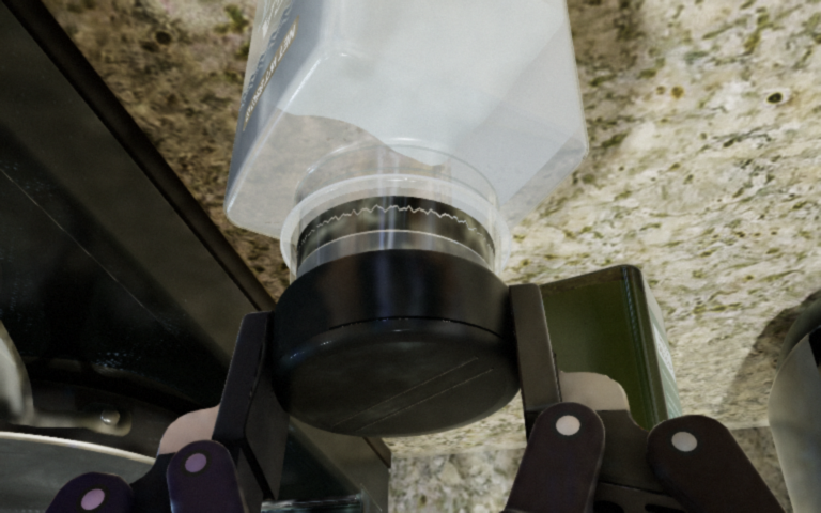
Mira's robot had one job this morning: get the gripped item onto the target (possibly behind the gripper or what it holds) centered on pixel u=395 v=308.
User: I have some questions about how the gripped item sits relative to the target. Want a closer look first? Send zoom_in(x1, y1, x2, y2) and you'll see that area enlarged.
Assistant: zoom_in(200, 133, 580, 513)
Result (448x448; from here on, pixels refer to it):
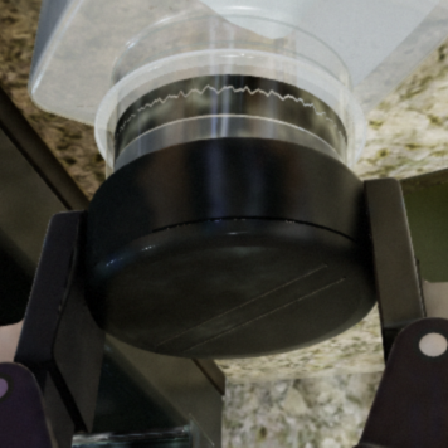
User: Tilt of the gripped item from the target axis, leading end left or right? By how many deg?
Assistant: left, 3 deg
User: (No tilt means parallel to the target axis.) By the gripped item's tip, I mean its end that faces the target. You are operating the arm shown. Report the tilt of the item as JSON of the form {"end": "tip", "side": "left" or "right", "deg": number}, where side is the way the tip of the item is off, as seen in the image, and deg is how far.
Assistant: {"end": "tip", "side": "left", "deg": 3}
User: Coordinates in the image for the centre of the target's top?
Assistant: (229, 206)
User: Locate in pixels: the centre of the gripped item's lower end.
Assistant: (229, 215)
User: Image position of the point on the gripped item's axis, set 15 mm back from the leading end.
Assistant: (233, 284)
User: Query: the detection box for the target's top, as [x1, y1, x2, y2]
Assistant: [105, 136, 354, 263]
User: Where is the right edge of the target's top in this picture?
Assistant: (354, 208)
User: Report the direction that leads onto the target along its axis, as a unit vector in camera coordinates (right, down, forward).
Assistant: [0.00, -0.83, 0.56]
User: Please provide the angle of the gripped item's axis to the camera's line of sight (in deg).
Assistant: 60 deg
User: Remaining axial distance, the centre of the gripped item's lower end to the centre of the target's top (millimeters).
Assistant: 1.8 mm
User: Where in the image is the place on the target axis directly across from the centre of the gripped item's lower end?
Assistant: (229, 214)
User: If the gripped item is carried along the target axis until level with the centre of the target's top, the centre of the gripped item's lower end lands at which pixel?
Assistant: (229, 207)
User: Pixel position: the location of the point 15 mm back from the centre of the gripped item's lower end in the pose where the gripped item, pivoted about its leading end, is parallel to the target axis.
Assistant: (228, 284)
